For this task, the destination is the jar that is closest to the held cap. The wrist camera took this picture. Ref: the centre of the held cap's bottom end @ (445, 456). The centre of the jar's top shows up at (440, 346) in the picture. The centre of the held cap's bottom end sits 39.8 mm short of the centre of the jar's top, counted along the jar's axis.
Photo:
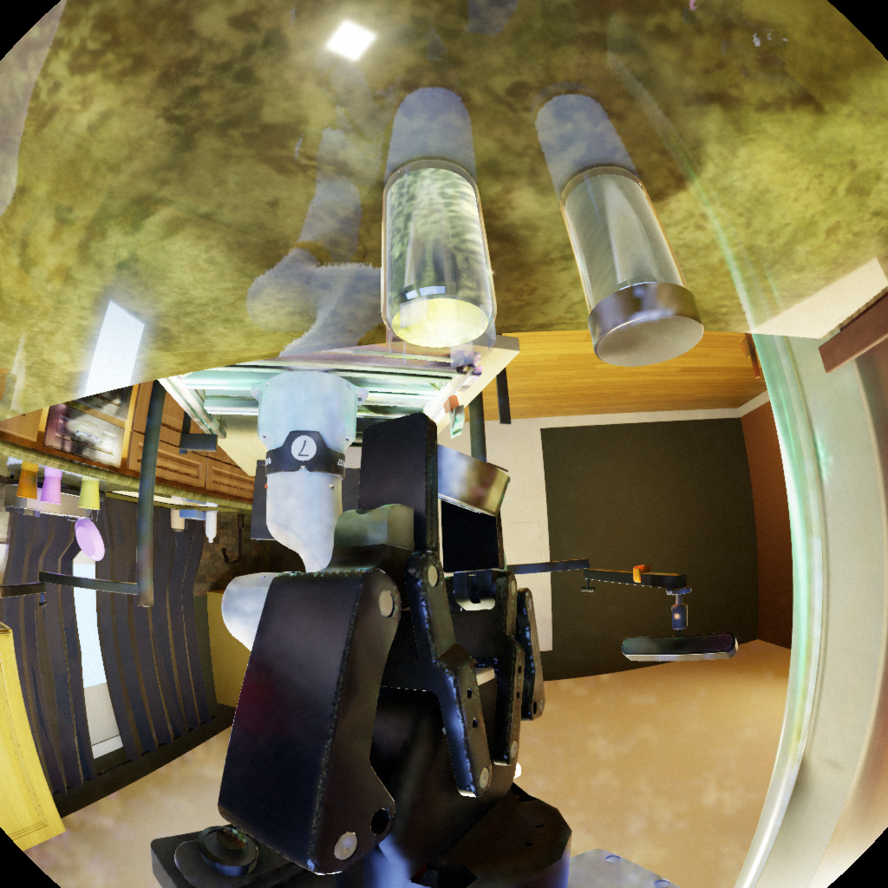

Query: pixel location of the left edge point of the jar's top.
(385, 349)
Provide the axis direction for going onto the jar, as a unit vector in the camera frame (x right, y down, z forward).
[-0.04, -0.97, 0.24]
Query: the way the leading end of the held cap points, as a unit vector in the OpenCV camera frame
[0.34, -0.93, 0.15]
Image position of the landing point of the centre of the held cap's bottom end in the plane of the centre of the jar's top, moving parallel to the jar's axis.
(441, 348)
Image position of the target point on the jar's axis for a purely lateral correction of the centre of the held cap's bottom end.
(445, 455)
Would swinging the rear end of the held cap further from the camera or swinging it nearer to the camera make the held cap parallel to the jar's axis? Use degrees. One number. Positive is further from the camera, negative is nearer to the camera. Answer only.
-4
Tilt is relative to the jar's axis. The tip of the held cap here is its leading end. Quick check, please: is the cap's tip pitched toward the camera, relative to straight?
Yes
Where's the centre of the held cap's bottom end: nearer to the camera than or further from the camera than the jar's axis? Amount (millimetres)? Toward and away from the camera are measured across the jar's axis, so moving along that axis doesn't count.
further, 1.8 mm
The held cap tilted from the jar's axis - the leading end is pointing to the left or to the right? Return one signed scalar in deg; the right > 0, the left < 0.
22
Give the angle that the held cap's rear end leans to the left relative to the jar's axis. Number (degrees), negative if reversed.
22
